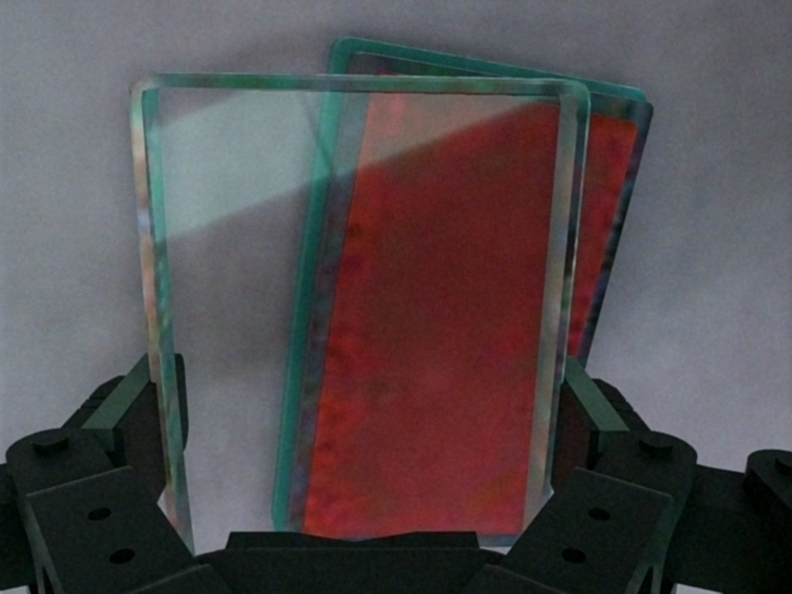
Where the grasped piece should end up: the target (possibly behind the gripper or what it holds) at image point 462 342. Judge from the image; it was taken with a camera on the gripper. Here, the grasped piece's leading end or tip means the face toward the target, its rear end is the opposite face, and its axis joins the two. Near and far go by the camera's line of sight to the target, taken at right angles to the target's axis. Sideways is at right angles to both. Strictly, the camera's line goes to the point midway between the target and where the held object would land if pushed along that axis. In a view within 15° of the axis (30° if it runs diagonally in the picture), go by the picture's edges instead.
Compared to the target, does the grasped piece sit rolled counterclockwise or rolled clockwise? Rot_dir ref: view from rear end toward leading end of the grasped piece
counterclockwise

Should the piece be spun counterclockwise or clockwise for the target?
Clockwise

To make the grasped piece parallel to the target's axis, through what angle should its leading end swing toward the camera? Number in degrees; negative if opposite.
8

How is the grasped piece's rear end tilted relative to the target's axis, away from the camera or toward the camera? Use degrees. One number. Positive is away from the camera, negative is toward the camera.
-8

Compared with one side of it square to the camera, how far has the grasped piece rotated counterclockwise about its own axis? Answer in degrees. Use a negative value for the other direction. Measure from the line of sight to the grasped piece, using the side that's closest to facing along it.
1

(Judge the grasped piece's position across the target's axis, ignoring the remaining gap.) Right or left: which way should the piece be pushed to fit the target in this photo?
It should be pushed to the right.

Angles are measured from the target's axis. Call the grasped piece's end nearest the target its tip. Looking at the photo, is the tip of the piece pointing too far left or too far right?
It's pointing too far right.

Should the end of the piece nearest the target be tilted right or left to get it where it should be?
left

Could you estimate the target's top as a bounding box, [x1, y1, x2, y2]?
[279, 45, 664, 555]

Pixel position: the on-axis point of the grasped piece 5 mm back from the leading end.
[358, 415]

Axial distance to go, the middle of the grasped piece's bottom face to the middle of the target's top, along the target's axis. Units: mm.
20 mm

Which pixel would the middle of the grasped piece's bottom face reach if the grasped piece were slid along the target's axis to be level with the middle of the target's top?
[341, 362]
